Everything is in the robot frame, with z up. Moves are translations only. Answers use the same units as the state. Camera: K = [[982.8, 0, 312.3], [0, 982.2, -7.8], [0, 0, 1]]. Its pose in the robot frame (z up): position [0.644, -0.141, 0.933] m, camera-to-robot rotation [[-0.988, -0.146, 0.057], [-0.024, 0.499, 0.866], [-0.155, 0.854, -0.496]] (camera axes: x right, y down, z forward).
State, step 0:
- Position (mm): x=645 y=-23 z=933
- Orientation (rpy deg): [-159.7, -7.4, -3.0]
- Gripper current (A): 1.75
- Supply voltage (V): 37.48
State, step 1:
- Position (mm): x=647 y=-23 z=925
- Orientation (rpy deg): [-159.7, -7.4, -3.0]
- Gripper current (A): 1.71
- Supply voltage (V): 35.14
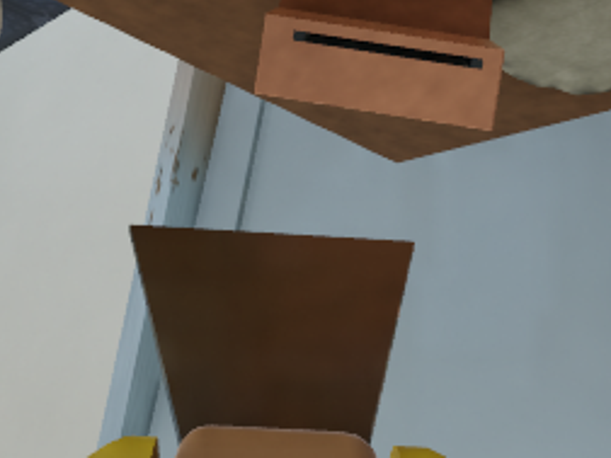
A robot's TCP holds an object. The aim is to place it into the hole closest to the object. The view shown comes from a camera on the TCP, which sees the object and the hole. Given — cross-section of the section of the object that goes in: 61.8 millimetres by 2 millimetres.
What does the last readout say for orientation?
[-159.7, -7.4, -3.0]

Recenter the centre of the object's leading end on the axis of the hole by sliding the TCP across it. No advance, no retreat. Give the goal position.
x=624 y=-39 z=899

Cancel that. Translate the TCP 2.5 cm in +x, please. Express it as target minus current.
x=25 y=0 z=0
